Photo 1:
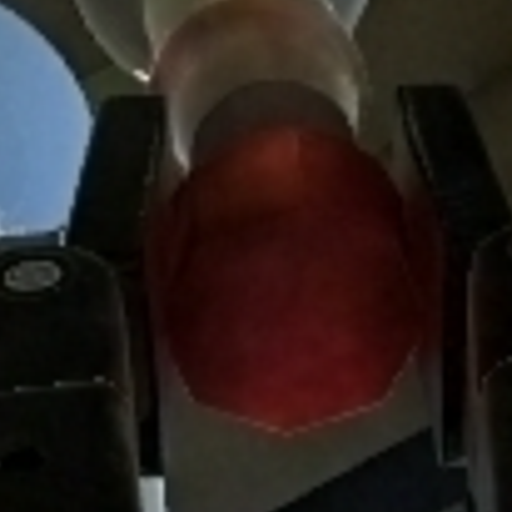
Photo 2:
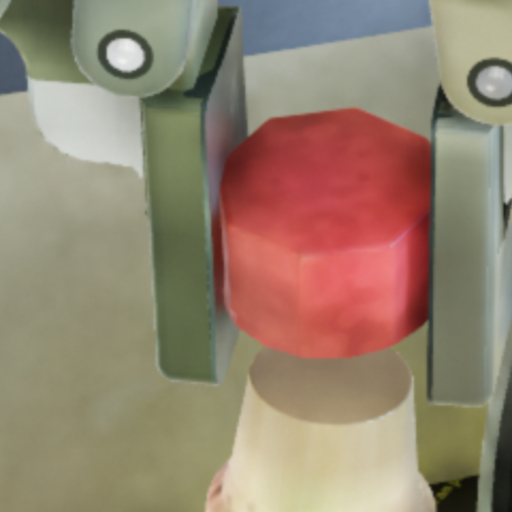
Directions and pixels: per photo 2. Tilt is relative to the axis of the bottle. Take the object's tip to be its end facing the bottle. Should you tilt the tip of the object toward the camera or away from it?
toward
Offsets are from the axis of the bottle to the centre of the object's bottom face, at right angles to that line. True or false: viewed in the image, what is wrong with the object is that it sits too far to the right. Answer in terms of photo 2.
False
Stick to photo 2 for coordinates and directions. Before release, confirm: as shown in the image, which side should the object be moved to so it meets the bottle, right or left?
Right
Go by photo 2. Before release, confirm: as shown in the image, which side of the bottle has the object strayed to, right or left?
Left
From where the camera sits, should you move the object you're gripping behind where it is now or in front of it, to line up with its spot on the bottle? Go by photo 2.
Behind
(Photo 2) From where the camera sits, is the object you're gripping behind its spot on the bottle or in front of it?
In front
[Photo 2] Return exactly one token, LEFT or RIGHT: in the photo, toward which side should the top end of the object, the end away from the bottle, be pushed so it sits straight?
RIGHT
